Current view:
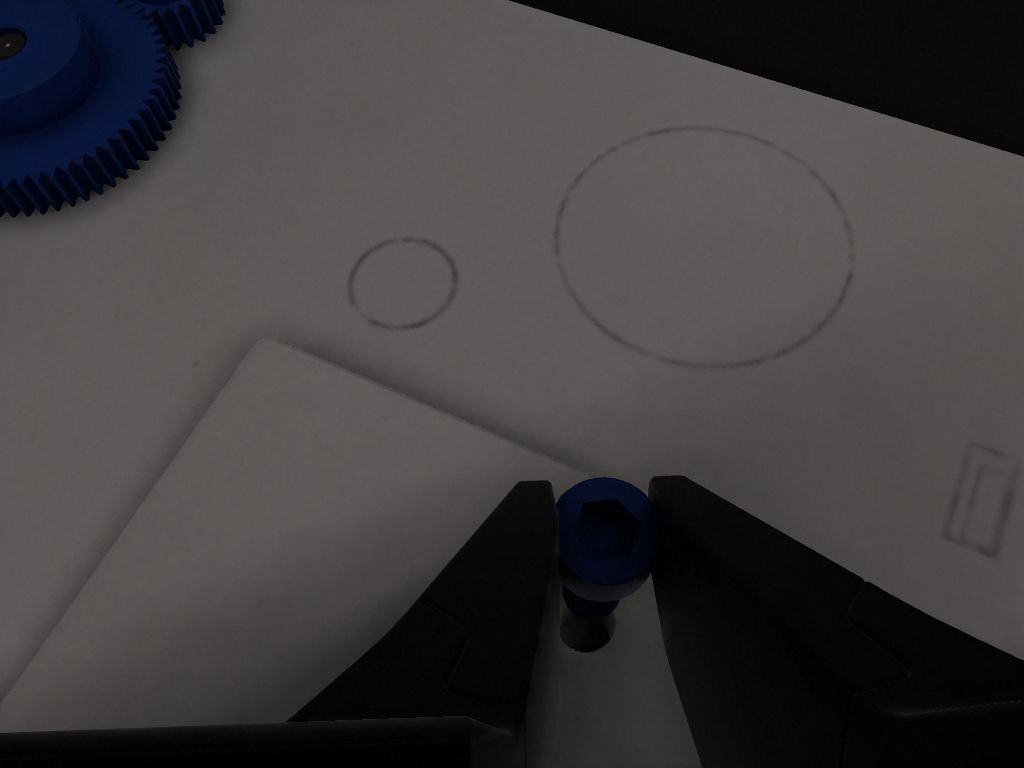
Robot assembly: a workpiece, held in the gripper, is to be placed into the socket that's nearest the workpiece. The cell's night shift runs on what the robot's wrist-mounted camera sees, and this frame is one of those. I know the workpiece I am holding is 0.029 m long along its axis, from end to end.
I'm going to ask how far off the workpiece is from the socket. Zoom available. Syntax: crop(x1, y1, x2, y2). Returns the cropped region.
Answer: crop(490, 510, 680, 700)
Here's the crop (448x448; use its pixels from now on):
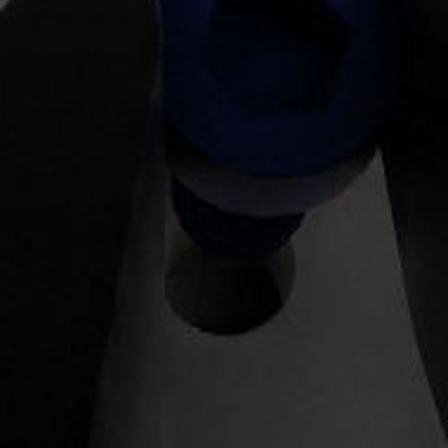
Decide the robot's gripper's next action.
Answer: Move the workpiece 0.6 mm left and 1.5 mm down in the image. Then guide it straight in.
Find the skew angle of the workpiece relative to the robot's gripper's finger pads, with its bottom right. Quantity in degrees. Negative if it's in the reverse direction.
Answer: 1
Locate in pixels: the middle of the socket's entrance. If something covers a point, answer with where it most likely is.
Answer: (224, 263)
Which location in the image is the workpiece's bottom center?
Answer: (238, 191)
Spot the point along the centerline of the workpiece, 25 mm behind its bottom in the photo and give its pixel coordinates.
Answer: (268, 65)
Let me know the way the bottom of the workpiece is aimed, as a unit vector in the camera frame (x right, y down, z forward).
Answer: [0.02, 0.46, 0.89]
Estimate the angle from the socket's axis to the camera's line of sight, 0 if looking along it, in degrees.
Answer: 13°
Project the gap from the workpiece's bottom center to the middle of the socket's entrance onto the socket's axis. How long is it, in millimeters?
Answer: Unclear from nearly end-on: roughly 8 to 23 mm. A side view would settle it.
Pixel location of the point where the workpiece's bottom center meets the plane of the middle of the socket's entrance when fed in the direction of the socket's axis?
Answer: (232, 241)
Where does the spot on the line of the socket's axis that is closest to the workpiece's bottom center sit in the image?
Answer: (230, 215)
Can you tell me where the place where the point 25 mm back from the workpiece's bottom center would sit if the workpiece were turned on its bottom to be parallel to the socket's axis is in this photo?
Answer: (254, 60)
